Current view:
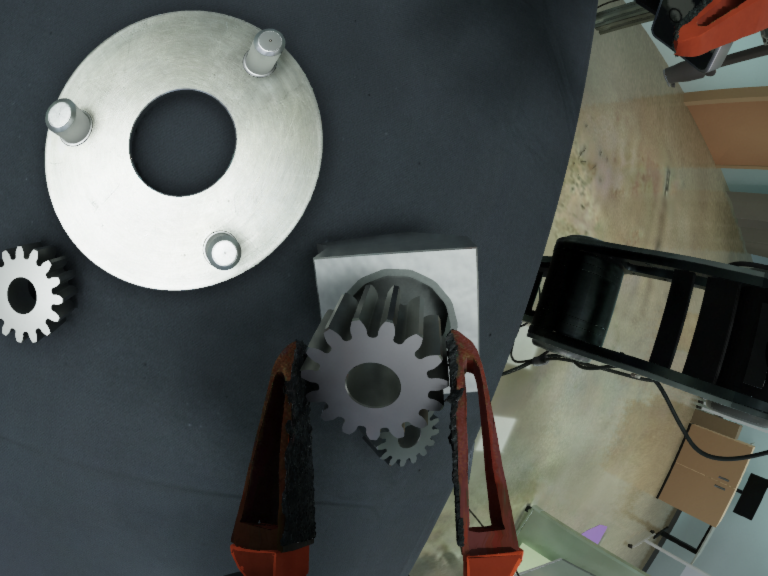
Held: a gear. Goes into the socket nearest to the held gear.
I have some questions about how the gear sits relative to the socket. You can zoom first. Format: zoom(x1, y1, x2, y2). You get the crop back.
zoom(320, 180, 560, 420)
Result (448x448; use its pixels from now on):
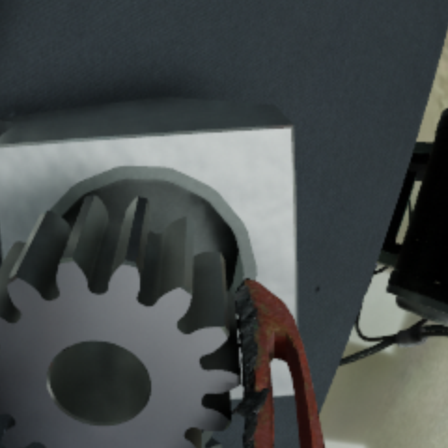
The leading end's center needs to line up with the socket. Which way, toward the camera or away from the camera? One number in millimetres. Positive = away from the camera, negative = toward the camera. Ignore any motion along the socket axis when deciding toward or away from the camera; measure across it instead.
4.6
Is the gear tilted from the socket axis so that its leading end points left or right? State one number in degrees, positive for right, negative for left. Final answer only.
0
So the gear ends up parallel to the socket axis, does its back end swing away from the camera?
no
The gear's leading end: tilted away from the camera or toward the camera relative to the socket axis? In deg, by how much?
toward, 7°
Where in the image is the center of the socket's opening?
(142, 277)
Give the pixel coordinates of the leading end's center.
(115, 303)
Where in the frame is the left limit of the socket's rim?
(42, 259)
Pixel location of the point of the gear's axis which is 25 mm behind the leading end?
(98, 384)
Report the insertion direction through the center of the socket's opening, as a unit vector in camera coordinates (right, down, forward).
[0.08, -0.26, 0.96]
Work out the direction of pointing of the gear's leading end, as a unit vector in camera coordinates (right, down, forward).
[0.10, -0.36, 0.93]
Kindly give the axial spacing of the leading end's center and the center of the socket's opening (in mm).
27.4 mm
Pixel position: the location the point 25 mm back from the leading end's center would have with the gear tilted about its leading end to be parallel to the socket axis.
(101, 368)
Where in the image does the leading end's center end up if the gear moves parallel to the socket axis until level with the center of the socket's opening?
(126, 254)
